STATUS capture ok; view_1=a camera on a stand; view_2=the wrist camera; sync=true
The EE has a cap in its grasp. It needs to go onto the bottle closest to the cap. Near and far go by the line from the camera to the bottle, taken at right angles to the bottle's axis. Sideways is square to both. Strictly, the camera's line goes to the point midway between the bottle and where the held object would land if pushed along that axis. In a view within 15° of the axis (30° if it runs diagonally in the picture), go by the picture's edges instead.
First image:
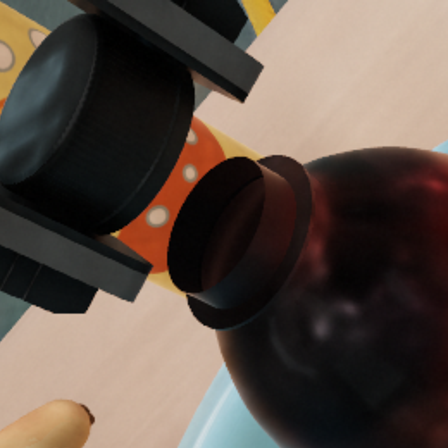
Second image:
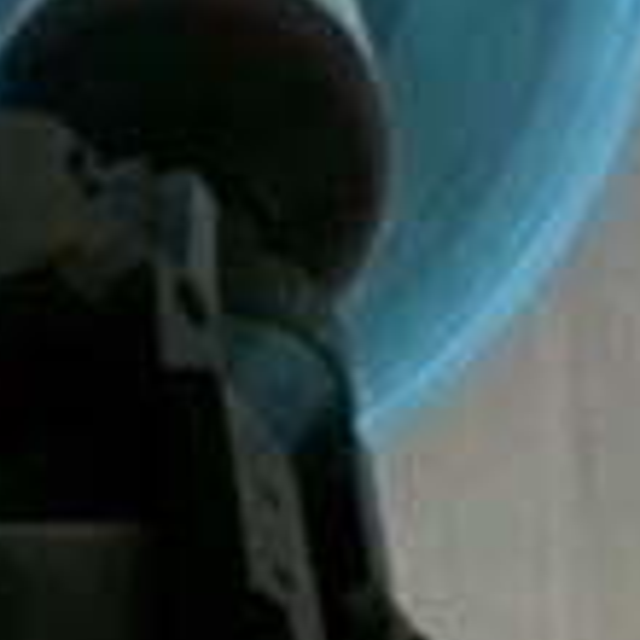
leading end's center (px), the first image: (134,148)
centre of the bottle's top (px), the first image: (245,240)
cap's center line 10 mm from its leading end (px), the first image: (83,119)
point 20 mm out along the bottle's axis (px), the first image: (151,191)
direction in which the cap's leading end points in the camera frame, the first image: [0.72, 0.36, 0.60]
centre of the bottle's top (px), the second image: (172,270)
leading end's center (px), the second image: (218,365)
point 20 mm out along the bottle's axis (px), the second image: (165,337)
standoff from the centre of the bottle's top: 23.8 mm
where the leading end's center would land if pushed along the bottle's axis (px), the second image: (221,282)
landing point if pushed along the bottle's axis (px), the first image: (245,208)
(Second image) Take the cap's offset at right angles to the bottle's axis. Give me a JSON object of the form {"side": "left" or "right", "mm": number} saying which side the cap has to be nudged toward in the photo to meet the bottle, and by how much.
{"side": "left", "mm": 6.5}
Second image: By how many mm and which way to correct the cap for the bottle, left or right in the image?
6.5 mm left
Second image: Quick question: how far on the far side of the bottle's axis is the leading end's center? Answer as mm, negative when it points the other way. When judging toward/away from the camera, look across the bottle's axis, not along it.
+1.3
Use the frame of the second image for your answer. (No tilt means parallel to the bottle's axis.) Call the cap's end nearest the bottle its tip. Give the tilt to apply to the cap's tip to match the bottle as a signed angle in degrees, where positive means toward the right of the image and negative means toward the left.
+1.6°
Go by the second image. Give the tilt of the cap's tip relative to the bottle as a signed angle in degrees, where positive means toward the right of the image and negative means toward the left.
-1.6°
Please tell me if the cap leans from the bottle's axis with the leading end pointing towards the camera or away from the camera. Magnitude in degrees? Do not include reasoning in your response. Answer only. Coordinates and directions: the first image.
towards, 1.6°
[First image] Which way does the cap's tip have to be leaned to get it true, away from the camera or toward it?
Away
